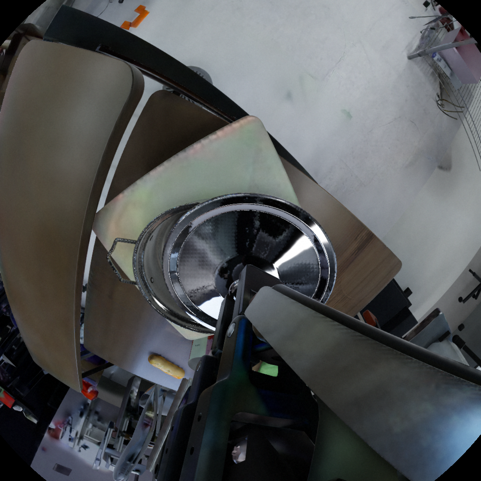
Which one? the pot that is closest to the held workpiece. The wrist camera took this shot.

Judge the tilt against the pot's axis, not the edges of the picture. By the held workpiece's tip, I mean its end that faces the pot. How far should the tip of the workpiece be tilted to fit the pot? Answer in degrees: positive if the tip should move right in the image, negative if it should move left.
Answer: -4.9°
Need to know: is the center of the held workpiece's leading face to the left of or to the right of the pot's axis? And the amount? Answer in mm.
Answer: Right, 21.5 mm
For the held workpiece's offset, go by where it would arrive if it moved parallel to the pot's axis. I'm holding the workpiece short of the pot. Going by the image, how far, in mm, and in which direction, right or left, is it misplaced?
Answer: 21.5 mm, right
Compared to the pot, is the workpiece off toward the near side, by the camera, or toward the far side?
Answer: Toward the near side, 9.3 mm.
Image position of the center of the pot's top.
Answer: (209,283)
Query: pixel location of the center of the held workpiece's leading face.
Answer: (247,279)
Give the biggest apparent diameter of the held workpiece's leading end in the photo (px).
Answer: 151 px
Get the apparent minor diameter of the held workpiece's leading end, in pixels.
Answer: 123 px
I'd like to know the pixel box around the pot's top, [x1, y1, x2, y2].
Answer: [131, 202, 293, 334]
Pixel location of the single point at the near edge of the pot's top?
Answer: (213,201)
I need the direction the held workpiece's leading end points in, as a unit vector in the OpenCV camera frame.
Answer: [0.09, -0.45, 0.89]
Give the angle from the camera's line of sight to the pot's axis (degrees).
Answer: 39.5°
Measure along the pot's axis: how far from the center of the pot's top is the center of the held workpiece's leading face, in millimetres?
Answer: 5.1 mm
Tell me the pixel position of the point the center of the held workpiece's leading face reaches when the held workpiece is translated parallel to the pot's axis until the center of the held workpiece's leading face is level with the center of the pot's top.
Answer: (247,274)
